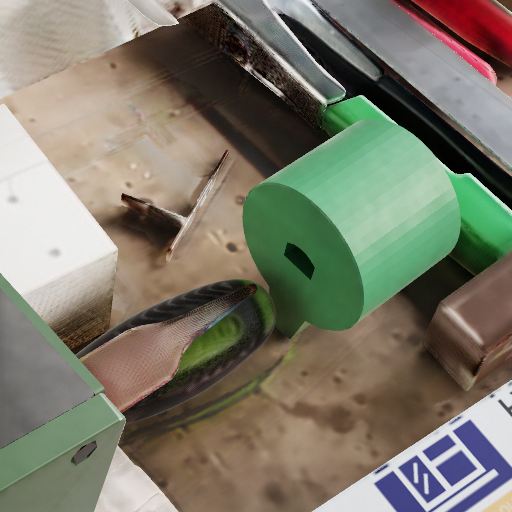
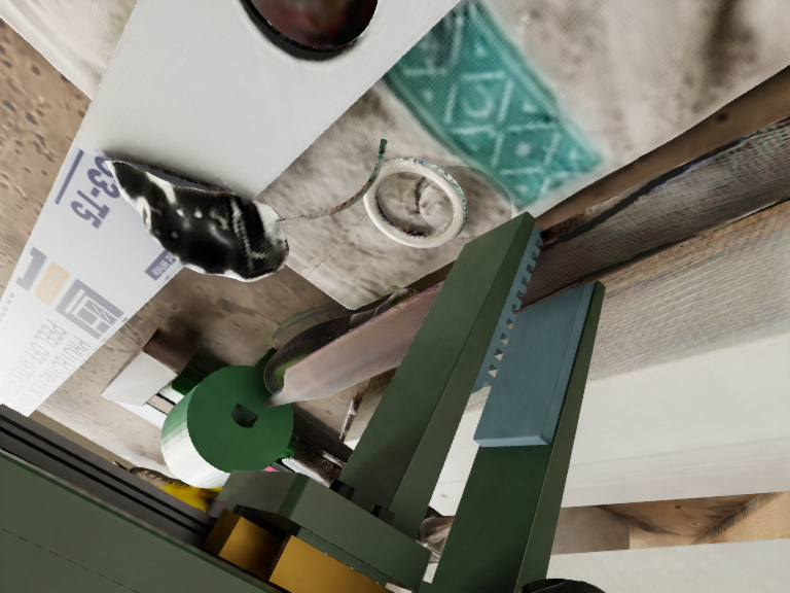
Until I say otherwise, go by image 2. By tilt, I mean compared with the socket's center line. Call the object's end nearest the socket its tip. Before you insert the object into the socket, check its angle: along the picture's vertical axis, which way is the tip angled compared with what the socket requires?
Up
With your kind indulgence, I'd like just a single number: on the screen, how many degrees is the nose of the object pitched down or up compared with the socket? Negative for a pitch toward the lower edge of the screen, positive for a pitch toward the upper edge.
+5°
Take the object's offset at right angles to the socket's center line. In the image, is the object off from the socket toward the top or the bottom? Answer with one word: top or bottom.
top
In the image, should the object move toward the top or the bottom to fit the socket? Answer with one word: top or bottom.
bottom
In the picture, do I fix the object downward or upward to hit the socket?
Fix it downward in the picture.
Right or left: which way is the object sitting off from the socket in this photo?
right
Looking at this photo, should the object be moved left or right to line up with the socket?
It should be moved left.
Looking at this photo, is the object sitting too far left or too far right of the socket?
It's sitting too far right.
